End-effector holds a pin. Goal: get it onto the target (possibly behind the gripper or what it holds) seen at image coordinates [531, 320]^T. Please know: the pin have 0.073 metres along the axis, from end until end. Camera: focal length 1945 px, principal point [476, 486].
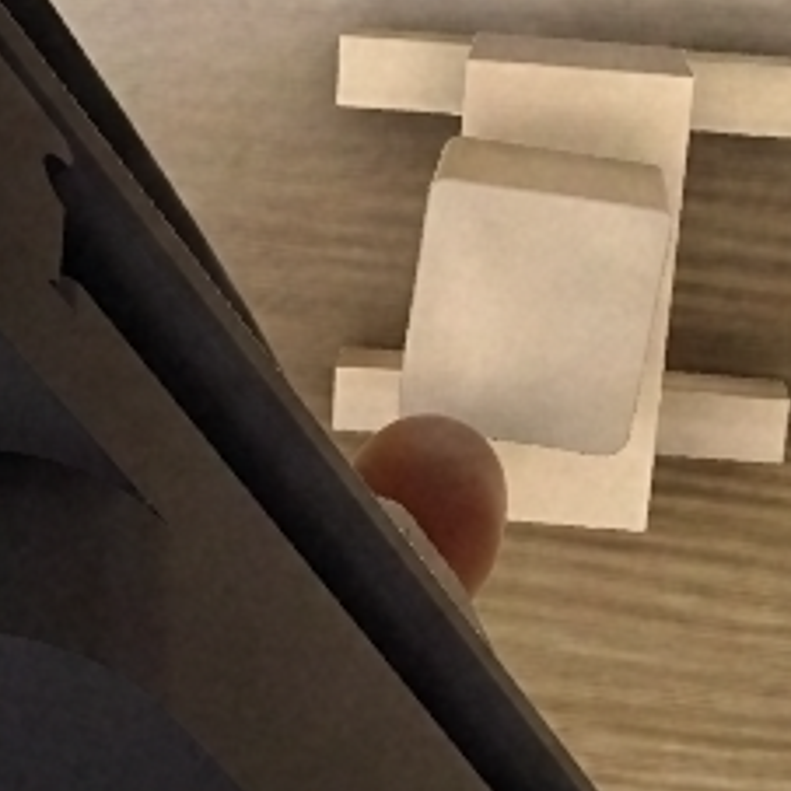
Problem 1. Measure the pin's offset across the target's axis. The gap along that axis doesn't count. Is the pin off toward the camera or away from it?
away
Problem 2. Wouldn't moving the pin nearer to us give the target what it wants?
Yes
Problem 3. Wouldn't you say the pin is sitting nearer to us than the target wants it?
No
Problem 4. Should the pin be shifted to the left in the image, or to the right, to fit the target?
It should be shifted to the right.
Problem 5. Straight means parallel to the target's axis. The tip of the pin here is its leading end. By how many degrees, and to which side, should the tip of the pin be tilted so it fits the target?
3° to the left
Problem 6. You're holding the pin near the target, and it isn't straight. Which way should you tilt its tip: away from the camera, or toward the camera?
toward
